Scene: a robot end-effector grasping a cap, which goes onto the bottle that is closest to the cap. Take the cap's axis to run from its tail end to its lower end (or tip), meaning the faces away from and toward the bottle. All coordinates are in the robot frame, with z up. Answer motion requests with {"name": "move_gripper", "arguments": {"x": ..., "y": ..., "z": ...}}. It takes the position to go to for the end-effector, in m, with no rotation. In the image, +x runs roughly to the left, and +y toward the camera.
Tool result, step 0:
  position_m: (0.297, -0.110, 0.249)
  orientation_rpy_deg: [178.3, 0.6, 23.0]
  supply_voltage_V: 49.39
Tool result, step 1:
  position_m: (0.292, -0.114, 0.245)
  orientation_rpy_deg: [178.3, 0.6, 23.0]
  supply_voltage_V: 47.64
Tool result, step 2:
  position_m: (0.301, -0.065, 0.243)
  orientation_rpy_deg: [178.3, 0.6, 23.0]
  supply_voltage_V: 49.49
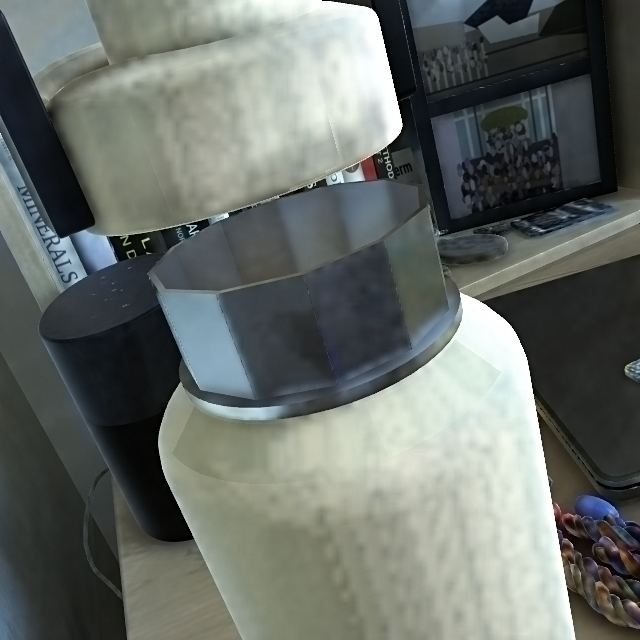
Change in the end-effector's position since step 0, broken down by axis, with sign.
(0.004, 0.045, -0.006)

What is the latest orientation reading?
[178.3, 0.6, 23.0]
